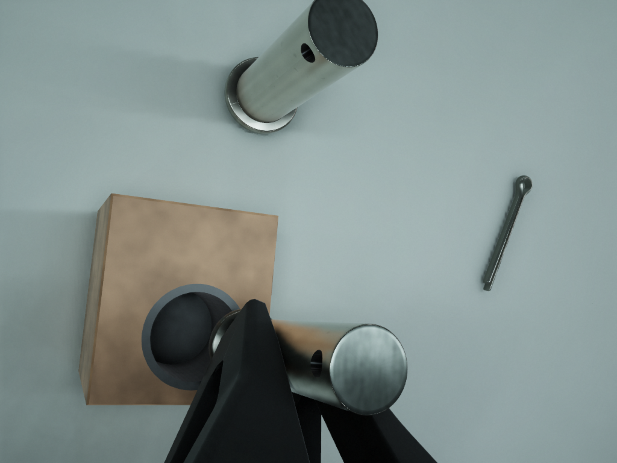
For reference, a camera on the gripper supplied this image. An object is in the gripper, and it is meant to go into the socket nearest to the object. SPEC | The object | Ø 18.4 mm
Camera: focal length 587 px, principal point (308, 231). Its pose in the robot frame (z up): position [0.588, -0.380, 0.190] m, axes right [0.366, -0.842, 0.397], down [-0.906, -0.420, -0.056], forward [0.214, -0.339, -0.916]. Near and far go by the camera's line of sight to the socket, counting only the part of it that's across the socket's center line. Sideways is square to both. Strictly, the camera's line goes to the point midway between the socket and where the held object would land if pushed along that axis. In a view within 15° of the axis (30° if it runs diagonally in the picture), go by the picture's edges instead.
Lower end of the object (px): (244, 345)
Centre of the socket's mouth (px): (195, 336)
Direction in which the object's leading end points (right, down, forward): [-0.40, 0.12, 0.91]
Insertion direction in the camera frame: [-0.40, 0.06, 0.92]
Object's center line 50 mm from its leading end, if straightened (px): (332, 382)
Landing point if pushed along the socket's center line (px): (242, 345)
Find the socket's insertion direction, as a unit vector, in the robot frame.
[0.00, 0.00, -1.00]
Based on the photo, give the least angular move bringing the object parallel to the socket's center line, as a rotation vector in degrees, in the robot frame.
[1, -4, 0]
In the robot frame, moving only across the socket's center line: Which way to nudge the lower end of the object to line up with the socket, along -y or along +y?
+y
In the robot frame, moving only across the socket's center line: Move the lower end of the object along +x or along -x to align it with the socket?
-x
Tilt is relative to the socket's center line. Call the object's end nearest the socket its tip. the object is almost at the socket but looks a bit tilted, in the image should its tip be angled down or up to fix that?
its tip should be angled up.
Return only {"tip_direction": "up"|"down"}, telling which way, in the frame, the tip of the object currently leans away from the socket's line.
{"tip_direction": "down"}
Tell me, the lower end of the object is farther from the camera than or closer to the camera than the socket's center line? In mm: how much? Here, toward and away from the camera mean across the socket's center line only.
Farther, 11.8 mm
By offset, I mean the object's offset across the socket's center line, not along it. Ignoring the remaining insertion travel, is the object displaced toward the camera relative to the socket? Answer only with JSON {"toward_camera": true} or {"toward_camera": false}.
{"toward_camera": false}
